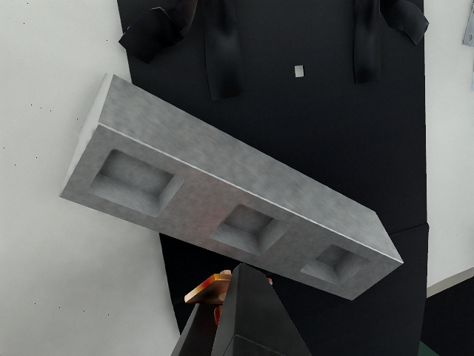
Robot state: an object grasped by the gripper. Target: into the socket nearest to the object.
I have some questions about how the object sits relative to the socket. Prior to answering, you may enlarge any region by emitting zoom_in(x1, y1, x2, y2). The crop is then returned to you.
zoom_in(90, 110, 310, 330)
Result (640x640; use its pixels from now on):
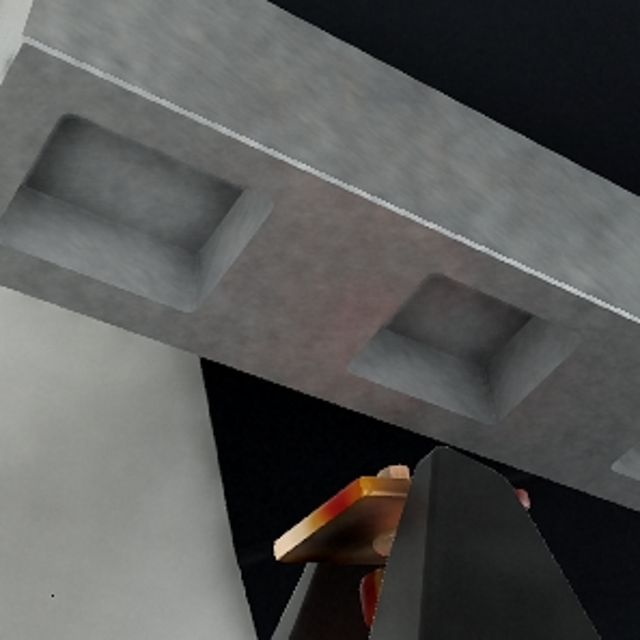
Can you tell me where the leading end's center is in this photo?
(393, 471)
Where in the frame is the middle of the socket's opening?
(465, 353)
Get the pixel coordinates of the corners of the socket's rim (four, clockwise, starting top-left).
(431, 269), (587, 337), (494, 426), (342, 370)
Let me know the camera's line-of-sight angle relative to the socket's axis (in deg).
48°
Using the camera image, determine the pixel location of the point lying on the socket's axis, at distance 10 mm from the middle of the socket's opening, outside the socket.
(476, 411)
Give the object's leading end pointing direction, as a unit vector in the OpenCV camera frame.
[-0.20, -0.79, 0.57]
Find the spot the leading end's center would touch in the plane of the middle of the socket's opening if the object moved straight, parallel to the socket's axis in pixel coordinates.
(381, 367)
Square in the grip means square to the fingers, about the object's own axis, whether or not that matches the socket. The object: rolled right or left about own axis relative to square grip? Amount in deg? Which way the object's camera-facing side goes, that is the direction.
left, 1°
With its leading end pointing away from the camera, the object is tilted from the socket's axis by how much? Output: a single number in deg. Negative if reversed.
-15
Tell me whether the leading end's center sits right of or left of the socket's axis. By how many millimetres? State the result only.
left, 11.5 mm
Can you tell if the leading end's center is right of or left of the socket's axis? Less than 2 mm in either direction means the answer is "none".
left
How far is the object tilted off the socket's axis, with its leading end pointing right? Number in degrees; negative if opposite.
-4
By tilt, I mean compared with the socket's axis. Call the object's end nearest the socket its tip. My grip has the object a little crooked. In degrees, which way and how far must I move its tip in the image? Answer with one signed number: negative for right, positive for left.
-4°
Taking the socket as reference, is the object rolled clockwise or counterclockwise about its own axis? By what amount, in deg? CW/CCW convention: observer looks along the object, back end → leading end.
counterclockwise, 1°
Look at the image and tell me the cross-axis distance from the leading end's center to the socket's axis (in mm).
11.5 mm
